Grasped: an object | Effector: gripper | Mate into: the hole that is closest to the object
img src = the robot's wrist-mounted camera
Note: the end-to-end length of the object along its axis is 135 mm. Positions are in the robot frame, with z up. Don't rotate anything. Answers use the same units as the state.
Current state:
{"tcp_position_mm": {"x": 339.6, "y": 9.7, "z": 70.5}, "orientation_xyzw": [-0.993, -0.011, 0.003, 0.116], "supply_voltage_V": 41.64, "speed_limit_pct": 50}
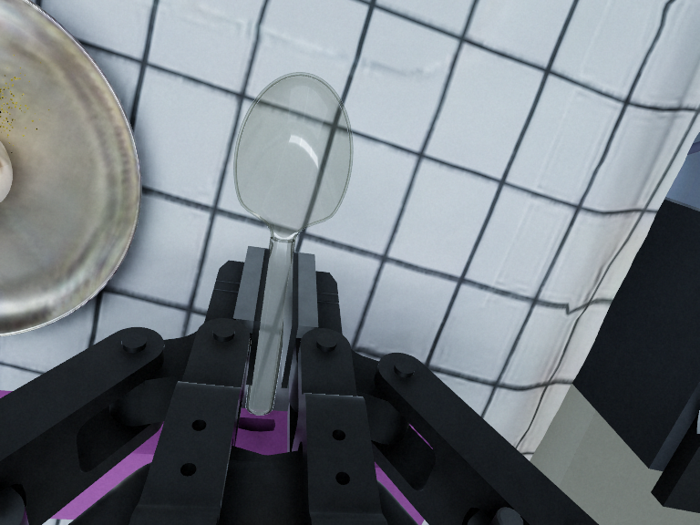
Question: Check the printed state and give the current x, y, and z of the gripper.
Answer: {"x": 339.6, "y": 9.7, "z": 70.5}
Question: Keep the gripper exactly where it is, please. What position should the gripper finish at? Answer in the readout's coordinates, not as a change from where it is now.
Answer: {"x": 339.6, "y": 9.7, "z": 70.5}
